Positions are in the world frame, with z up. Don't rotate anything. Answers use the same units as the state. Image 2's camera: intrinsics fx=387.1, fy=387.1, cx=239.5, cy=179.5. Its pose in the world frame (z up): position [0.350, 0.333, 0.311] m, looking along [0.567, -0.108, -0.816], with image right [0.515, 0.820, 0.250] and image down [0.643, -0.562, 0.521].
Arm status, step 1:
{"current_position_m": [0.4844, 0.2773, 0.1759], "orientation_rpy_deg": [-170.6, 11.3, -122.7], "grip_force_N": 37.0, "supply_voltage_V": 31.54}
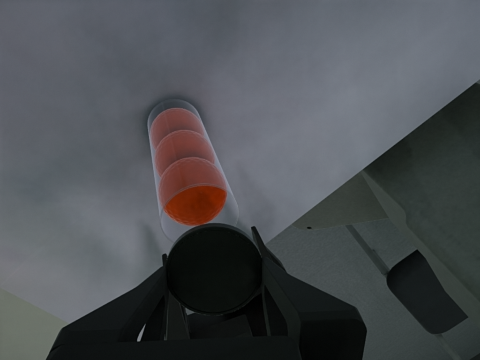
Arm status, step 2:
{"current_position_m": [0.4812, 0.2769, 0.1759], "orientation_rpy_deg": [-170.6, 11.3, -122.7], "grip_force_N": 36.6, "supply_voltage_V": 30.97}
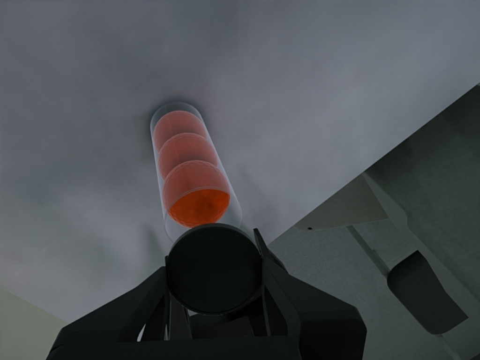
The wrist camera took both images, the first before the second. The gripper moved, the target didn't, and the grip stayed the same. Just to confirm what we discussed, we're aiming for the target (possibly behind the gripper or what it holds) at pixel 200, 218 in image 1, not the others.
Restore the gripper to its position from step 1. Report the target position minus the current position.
[0.0032, 0.0004, 0.0000]
